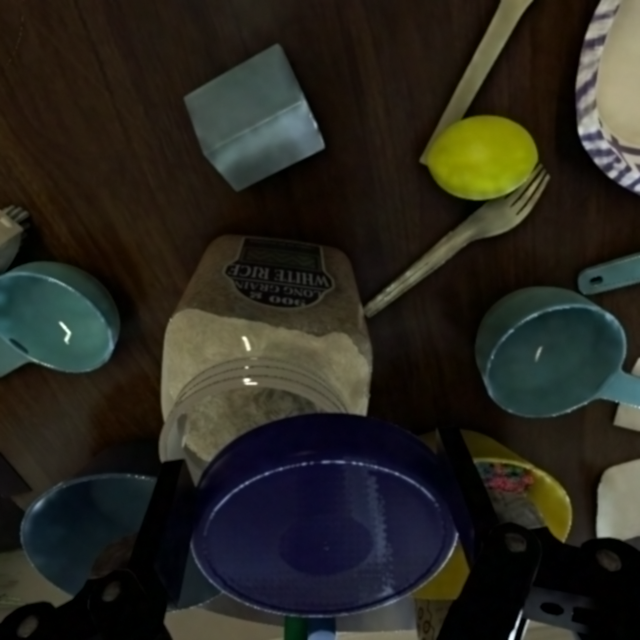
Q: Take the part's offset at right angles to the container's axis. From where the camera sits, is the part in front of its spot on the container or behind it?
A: in front

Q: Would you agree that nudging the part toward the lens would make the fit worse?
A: Yes

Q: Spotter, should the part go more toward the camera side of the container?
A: No

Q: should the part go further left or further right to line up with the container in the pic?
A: further left

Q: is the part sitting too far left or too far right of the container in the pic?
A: too far right
